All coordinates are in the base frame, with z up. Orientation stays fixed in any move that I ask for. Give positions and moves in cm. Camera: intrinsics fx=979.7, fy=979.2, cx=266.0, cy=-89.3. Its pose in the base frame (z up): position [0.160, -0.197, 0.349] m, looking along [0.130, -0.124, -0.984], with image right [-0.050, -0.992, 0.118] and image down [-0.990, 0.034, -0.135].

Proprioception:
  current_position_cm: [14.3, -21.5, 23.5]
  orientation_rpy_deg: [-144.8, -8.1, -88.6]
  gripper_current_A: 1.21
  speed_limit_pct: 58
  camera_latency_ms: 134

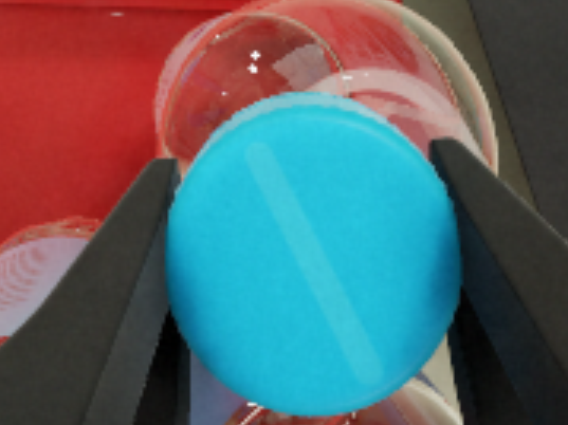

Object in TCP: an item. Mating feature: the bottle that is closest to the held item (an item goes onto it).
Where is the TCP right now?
[14.3, -21.5, 23.5]
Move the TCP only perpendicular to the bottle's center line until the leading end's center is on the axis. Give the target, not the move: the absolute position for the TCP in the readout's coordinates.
[14.3, -22.8, 23.5]
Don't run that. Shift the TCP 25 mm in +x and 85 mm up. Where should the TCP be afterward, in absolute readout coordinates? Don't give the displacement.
[16.8, -21.5, 32.0]
